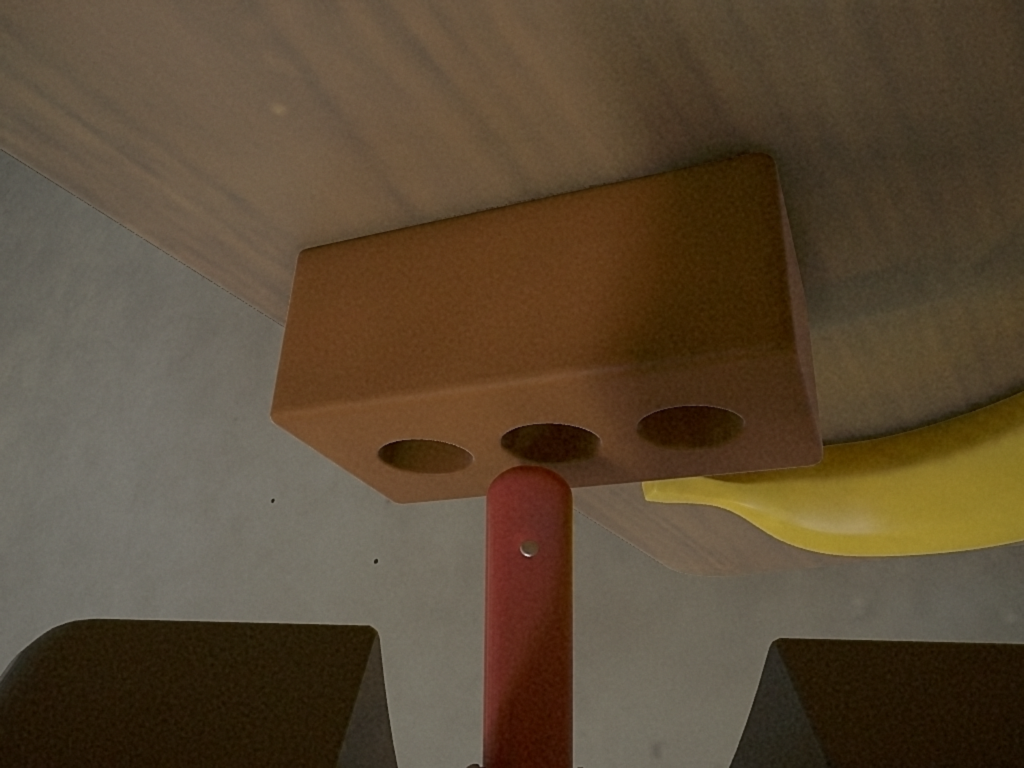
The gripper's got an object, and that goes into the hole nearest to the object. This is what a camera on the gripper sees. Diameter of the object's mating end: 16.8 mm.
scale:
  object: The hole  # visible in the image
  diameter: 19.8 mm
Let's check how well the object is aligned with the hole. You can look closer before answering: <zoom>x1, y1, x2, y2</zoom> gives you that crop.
<zoom>260, 208, 820, 768</zoom>
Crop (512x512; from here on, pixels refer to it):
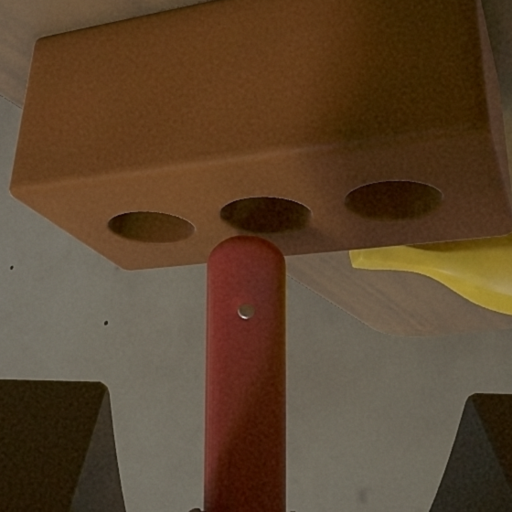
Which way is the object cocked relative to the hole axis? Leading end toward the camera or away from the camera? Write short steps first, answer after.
Leading end at (246, 241)
30 mm back along its center line: (245, 379)
If it were straight, that would be at (243, 382)
The difference has a component of 2.7 px toward the camera
At about 1.04 px/mm, that's 2.7 / 1.04 = 2.6 mm
Its back end leans asin(2.6 / 30) = 5° that way, so its leading end points away from the camera
Answer: away
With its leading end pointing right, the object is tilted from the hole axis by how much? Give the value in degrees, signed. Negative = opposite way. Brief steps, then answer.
Leading end at (246, 241)
30 mm back along its center line: (245, 379)
If it were straight, that would be at (243, 382)
The difference has a component of 2.0 px right
At about 5.05 px/mm, that's 2.0 / 5.05 = 0.4 mm
Its back end leans asin(0.4 / 30) = 1° that way, so its leading end points left
Answer: -1
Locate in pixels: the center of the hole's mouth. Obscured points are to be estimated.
(266, 215)
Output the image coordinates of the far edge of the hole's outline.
(265, 232)
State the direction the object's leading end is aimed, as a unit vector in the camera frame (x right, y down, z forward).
[0.02, -0.86, 0.52]
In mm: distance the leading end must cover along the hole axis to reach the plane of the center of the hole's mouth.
6.0 mm
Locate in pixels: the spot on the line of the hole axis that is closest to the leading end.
(265, 241)
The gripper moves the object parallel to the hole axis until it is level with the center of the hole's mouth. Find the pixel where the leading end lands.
(247, 215)
